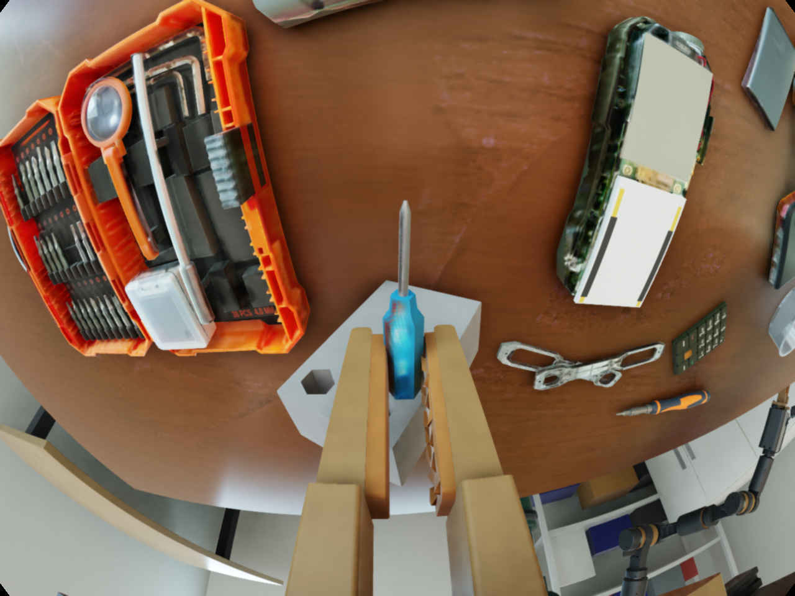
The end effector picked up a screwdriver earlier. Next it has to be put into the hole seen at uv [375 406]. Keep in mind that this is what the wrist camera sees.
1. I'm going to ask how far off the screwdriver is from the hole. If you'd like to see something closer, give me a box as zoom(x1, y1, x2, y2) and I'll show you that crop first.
zoom(270, 250, 550, 530)
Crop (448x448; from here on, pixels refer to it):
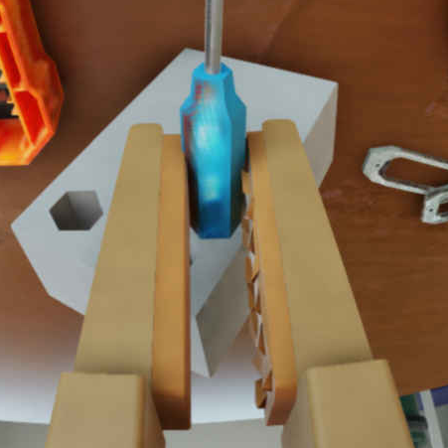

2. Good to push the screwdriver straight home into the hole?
Not yet. Tilt the screwdriver's rear end 5° to the left and 3° nearer to the camera, pivoting on its leading end. Move the screwdriver 7.9 mm to the left and 11.1 mm further from the camera. Then guide it straight in.

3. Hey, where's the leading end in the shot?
[214, 224]

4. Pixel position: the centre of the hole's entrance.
[167, 250]

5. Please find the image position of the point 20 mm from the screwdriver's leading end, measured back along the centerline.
[213, 106]

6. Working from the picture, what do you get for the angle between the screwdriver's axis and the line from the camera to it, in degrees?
43

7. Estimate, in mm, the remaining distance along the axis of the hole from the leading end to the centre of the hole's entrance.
18.4 mm

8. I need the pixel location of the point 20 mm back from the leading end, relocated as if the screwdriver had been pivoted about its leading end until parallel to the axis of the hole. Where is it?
[199, 114]

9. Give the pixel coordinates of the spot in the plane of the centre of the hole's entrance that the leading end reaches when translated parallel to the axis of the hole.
[224, 292]

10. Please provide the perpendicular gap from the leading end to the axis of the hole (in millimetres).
13.6
